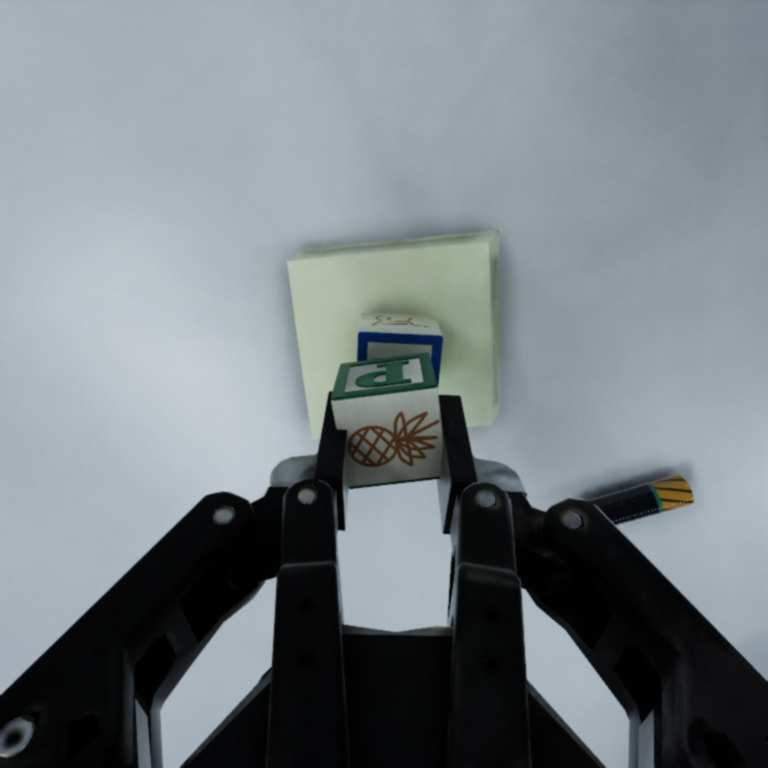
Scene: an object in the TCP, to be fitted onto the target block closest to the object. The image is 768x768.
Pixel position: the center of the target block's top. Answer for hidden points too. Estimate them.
x=398, y=374
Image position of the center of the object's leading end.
x=390, y=398
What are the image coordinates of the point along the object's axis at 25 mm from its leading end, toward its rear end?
x=390, y=432
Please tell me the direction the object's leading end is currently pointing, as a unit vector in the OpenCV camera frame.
[0.01, -0.36, 0.93]
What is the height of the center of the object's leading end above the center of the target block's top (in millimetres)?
10.3 mm
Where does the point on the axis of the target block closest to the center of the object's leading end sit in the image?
x=399, y=384
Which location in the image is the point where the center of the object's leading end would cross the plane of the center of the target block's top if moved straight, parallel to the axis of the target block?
x=389, y=387
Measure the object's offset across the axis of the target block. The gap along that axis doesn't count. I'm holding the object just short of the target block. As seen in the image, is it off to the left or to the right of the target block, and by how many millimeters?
To the left, 3.3 mm
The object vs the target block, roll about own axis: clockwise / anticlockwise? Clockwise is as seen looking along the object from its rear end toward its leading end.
anticlockwise
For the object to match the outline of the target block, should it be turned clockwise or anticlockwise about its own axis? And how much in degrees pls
clockwise, 11°
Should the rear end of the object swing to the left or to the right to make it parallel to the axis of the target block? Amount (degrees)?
right, 1°
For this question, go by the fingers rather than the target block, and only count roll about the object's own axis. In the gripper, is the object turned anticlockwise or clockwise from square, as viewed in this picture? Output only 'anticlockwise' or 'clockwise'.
anticlockwise
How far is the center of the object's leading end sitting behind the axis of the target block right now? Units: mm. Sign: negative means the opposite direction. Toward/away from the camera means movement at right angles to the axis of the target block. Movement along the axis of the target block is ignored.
+4.9
